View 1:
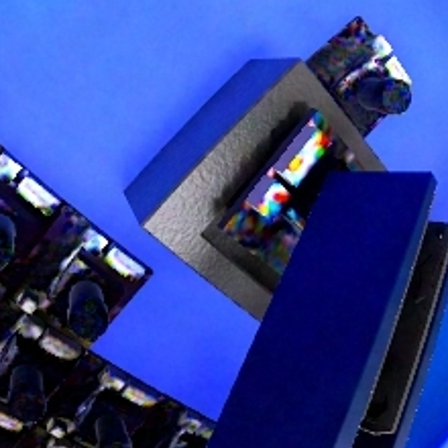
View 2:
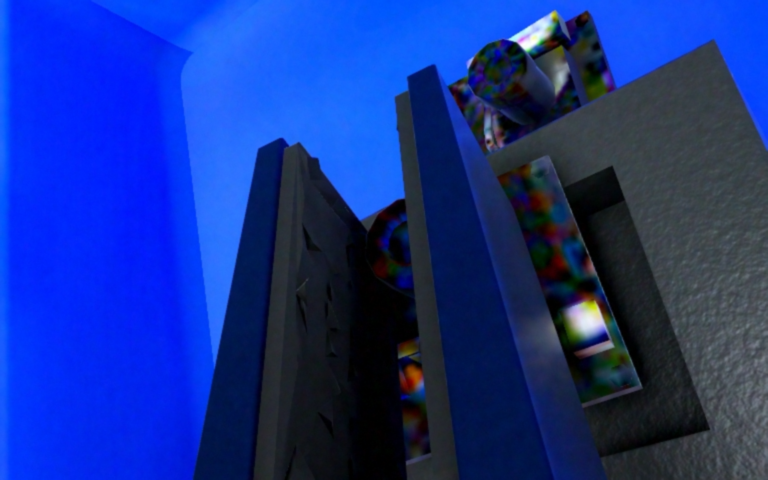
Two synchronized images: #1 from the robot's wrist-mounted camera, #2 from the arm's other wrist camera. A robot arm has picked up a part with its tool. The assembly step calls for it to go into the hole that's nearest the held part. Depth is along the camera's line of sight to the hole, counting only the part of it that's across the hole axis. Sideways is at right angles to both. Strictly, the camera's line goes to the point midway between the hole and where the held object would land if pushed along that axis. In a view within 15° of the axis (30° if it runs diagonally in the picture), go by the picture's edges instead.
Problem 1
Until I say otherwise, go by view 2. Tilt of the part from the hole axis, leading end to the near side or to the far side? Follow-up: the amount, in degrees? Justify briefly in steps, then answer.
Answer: Leading end at x=476, y=311
10 mm back along its center line: x=455, y=293
If it were straight, that would be at x=443, y=301
The difference has a component of 8.4 px to the near side
At about 5.9 px/mm, that's 8.4 / 5.9 = 1.4 mm
Its back end leans asin(1.4 / 10) = 8° that way, so its leading end points to the far side
=> 8 deg to the far side
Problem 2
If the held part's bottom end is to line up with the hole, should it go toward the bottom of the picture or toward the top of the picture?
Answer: down
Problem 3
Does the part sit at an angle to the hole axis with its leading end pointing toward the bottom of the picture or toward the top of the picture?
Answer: down
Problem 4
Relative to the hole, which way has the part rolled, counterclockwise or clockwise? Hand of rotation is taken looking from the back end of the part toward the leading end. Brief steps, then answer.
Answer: Across its leading end, its midline runs from x=370, y=351 to x=593, y=266
Matched to the hole, that would run from x=368, y=345 to x=596, y=273
So it's rolled about 3° counterclockwise
=> counterclockwise
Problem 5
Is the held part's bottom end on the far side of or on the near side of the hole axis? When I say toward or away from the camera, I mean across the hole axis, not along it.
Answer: far side
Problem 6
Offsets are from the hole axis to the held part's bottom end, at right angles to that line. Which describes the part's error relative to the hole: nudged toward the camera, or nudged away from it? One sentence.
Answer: It's nudged away from the camera.
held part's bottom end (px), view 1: x=304, y=205
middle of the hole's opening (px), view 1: x=296, y=224
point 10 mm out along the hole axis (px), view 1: x=312, y=234
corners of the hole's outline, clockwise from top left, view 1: x=300, y=123, x=378, y=216, x=293, y=314, x=197, y=233
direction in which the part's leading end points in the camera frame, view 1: [-0.63, -0.36, 0.69]
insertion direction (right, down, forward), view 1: [-0.49, -0.28, 0.83]
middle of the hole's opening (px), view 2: x=529, y=333
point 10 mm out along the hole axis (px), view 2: x=499, y=325
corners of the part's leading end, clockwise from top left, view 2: x=347, y=250, x=552, y=162, x=642, y=388, x=396, y=468
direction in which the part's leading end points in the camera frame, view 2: [0.42, 0.34, 0.84]
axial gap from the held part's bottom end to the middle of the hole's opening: 5.4 mm
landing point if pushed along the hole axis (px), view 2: x=492, y=315
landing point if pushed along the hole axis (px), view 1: x=296, y=200
